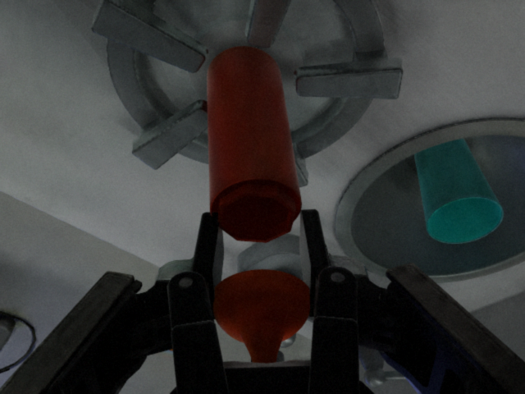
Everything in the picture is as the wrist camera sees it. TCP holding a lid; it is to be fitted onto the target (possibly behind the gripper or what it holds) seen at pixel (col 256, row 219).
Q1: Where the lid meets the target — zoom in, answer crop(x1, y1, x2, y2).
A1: crop(120, 120, 370, 370)
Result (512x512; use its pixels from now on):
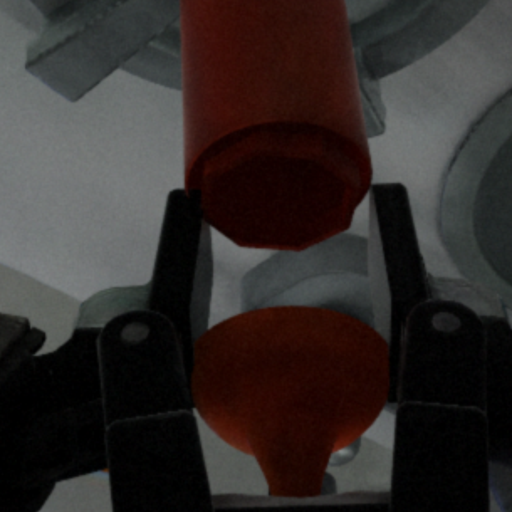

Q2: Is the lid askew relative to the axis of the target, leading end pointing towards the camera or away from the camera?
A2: Away

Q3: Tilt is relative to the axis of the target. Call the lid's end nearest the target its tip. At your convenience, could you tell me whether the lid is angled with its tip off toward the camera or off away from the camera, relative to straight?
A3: Away

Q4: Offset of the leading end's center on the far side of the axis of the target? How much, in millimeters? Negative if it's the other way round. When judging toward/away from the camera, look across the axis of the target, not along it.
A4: 11.1

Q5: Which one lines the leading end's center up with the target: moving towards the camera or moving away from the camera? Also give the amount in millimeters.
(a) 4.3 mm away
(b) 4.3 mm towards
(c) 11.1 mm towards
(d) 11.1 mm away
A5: c

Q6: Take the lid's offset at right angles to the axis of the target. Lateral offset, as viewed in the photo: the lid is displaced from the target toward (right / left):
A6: Right

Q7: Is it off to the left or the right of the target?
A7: right

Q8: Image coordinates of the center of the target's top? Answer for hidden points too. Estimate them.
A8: [279, 203]

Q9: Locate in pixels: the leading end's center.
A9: [289, 367]

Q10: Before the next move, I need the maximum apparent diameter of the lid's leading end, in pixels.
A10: 208 px

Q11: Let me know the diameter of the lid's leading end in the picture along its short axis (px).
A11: 121 px

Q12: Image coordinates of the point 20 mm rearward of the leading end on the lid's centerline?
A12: [289, 474]

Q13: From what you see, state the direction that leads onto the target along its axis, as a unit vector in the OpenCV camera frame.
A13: [-0.01, -0.75, 0.67]

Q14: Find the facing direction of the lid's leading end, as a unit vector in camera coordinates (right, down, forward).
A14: [0.00, -0.69, 0.72]

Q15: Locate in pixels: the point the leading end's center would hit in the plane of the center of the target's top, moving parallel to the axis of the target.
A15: [288, 240]

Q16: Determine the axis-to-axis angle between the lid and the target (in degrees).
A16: 4 deg
